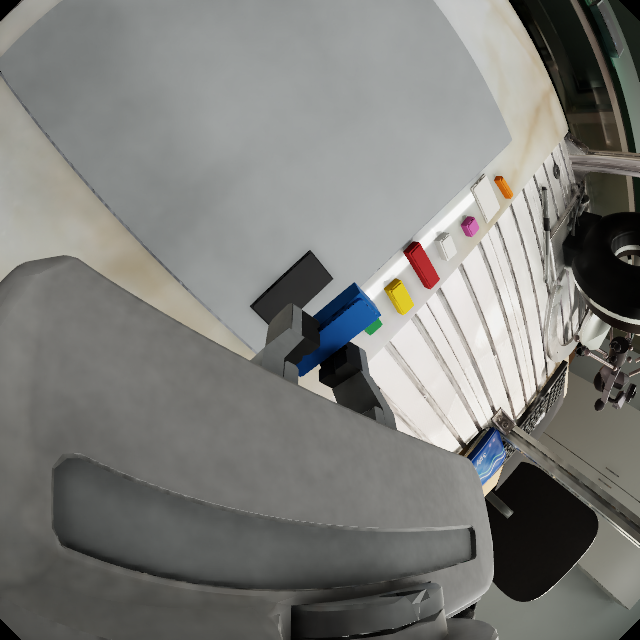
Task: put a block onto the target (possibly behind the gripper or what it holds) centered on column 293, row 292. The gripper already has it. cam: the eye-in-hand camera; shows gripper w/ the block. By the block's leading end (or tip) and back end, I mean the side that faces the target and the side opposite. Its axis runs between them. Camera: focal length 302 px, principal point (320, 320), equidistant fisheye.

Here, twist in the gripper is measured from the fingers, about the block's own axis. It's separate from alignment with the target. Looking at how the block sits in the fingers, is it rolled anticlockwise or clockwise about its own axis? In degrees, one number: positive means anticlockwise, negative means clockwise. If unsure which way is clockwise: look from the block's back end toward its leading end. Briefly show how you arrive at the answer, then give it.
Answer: Across its leading end, its midline runs from (287, 356) to (365, 293)
Square in the fingers, that would run from (292, 359) to (360, 289)
So it's rolled about 8° clockwise
=> -8
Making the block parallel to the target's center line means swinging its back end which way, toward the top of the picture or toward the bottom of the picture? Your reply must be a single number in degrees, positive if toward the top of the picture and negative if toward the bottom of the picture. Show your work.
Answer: Leading end at (324, 326)
10 mm back along its center line: (328, 339)
If it were straight, that would be at (333, 334)
The difference has a component of 4.8 px toward the bottom of the picture
At about 2.12 px/mm, that's 4.8 / 2.12 = 2.3 mm
Its back end leans asin(2.3 / 10) = 13° that way, so its leading end points toward the top of the picture
=> 13
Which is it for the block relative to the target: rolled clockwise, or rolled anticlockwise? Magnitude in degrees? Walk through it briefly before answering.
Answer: Across its leading end, its midline runs from (287, 356) to (365, 293)
Matched to the target, that would run from (283, 353) to (368, 296)
So it's rolled about 6° anticlockwise
=> 6° anticlockwise
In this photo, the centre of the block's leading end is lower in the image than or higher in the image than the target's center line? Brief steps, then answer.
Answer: Leading end at (324, 326), target at (293, 292)
Gap along the axis ≈ 99.8 mm
Pushed straight on, it lands at (274, 280)
Its miss has a component of 13.8 px toward the top of the picture
Scale that way ≈ 1.26 px/mm
Offset = 13.8 / 1.26 = 11.0 mm
=> higher
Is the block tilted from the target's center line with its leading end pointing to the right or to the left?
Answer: right
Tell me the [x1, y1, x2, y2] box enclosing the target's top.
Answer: [251, 251, 333, 332]
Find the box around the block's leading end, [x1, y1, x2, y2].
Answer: [275, 281, 375, 364]
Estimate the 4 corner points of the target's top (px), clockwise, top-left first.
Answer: (251, 307), (311, 251), (333, 279), (277, 332)
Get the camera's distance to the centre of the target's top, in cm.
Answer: 23.6 cm
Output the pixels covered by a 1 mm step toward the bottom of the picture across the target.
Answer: 1.2
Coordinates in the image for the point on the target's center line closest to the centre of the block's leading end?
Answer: (352, 342)
